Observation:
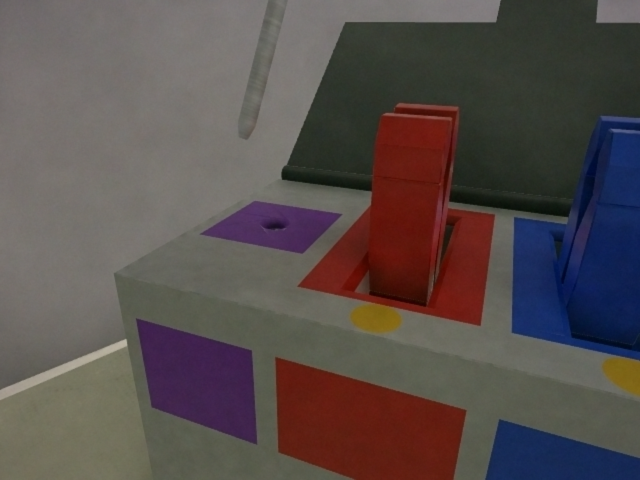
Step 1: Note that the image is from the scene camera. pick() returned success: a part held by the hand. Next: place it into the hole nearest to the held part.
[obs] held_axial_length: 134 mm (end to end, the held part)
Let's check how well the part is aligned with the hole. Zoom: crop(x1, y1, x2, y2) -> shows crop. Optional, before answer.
crop(110, 0, 410, 300)
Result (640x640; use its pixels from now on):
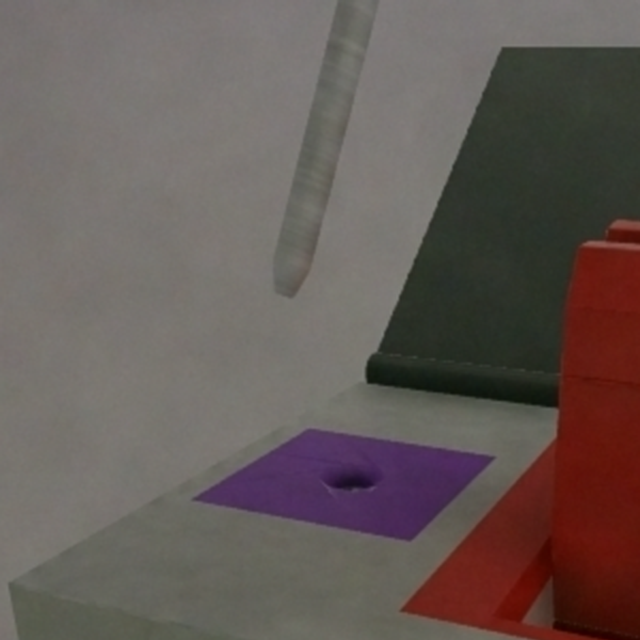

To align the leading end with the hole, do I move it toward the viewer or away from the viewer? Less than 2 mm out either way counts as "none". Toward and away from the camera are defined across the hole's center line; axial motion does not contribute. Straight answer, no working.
Away

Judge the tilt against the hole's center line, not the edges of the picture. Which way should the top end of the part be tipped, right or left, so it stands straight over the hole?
It should be tipped left.

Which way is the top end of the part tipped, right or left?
It's tipped right.
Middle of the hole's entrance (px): (352, 477)
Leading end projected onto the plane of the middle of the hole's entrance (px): (294, 492)
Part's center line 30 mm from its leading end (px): (342, 63)
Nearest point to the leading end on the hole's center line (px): (347, 288)

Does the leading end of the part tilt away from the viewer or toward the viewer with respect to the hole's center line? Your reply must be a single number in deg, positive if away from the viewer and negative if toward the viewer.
-10.6

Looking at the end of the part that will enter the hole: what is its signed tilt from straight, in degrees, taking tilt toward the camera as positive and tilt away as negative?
10.6°
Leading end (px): (283, 296)
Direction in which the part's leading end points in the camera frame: [-0.28, 0.94, 0.18]
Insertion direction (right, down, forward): [-0.01, 0.91, 0.41]
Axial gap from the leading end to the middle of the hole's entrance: 28.1 mm
